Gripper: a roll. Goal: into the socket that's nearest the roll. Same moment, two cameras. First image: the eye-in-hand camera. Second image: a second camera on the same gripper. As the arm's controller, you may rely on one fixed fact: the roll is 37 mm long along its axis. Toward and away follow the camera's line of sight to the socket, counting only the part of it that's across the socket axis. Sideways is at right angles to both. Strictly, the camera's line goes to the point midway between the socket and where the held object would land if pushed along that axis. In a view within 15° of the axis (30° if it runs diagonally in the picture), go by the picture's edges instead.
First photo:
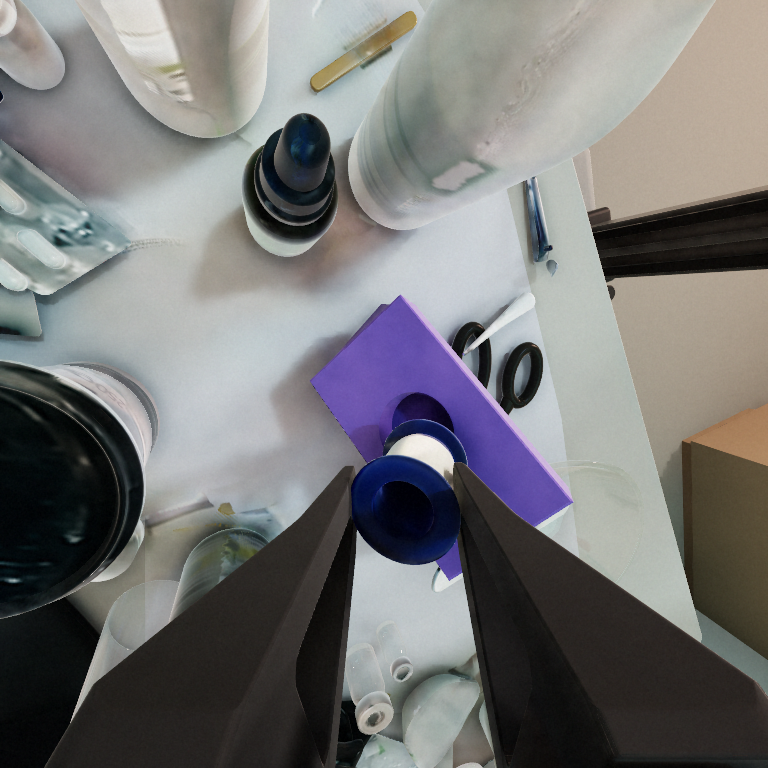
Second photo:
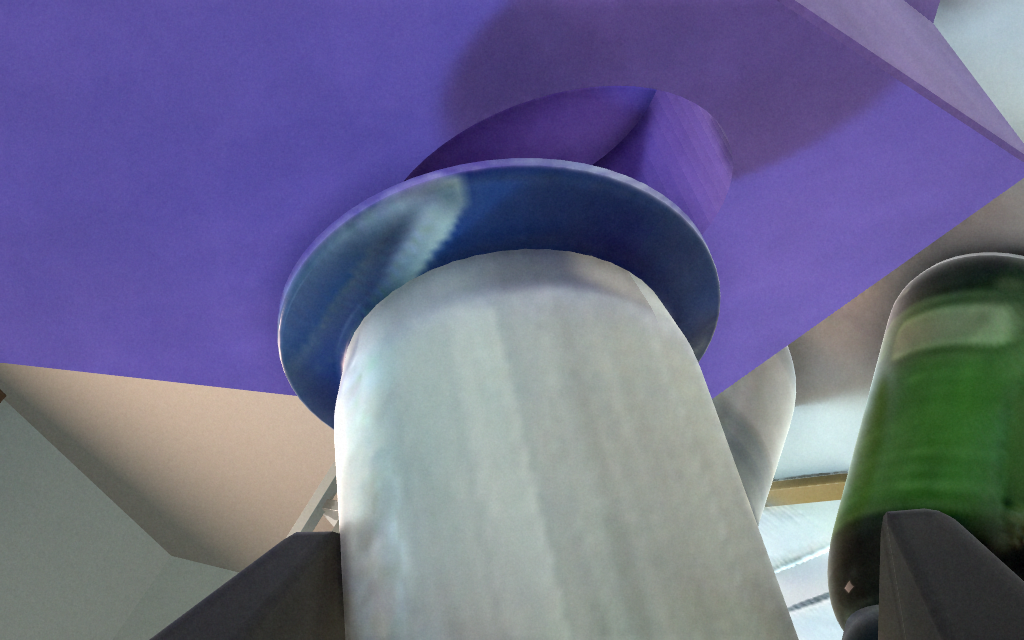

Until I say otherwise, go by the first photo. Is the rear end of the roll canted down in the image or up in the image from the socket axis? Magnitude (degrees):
down, 11.3 degrees

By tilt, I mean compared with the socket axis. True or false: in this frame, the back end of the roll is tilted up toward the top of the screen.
False

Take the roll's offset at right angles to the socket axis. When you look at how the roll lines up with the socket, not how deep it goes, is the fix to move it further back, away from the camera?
Yes

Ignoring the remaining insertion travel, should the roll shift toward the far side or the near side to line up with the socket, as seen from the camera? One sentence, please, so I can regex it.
It should shift toward the far side.
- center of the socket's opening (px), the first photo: (415, 431)
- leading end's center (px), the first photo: (424, 461)
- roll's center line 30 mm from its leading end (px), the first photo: (406, 498)
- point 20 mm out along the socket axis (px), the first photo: (398, 437)
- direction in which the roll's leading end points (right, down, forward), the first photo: [0.27, -0.16, 0.95]
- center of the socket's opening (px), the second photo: (559, 223)
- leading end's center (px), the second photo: (503, 326)
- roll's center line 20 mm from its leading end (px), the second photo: (561, 588)
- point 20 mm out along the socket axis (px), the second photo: (645, 430)
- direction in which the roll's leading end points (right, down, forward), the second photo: [-0.17, -0.75, 0.64]
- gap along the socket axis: 13 mm
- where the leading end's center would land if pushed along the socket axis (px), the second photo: (455, 191)
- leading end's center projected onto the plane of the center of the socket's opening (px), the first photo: (432, 455)
